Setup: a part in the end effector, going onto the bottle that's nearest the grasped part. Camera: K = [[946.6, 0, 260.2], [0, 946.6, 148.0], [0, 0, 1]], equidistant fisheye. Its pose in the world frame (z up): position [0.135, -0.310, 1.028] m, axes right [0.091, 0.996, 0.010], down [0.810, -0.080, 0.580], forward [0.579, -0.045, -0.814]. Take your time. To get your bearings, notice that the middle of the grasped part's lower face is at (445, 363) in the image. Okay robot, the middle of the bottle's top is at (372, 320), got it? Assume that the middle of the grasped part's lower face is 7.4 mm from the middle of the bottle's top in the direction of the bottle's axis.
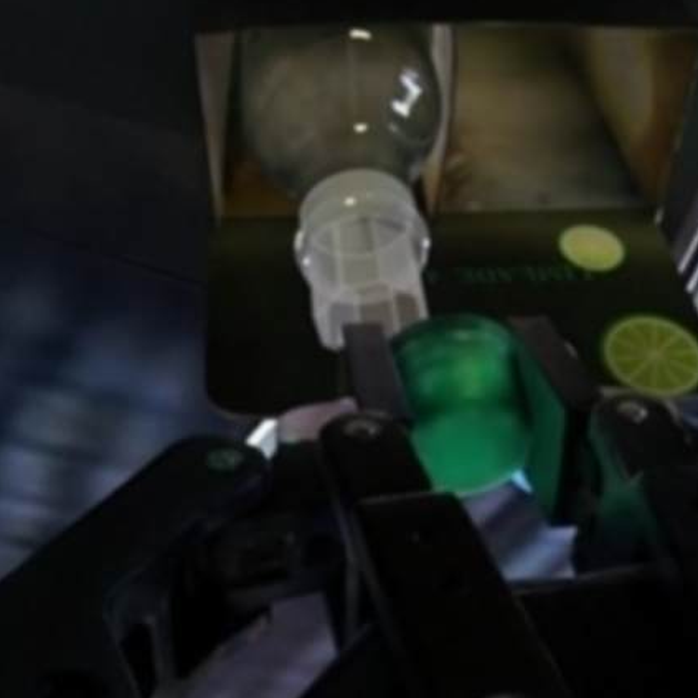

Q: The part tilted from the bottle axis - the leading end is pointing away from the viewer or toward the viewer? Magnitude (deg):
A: away, 1 deg
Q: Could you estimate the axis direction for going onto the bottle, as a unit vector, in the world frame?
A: [0.00, 0.00, -1.00]
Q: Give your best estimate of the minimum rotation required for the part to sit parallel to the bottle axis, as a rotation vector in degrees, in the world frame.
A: [-1, 1, 0]
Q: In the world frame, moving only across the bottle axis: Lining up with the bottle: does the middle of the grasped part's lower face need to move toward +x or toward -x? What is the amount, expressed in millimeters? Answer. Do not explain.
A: -x, 4.9 mm
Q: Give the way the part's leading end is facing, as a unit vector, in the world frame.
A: [0.01, 0.01, -1.00]
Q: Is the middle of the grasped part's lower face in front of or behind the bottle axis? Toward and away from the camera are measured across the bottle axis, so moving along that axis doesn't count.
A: behind
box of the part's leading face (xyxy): [374, 312, 515, 408]
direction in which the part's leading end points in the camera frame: [0.00, -0.57, 0.82]
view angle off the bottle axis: 46 deg
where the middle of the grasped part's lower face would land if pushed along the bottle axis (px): (439, 333)
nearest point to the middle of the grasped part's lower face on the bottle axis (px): (376, 351)
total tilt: 1 deg
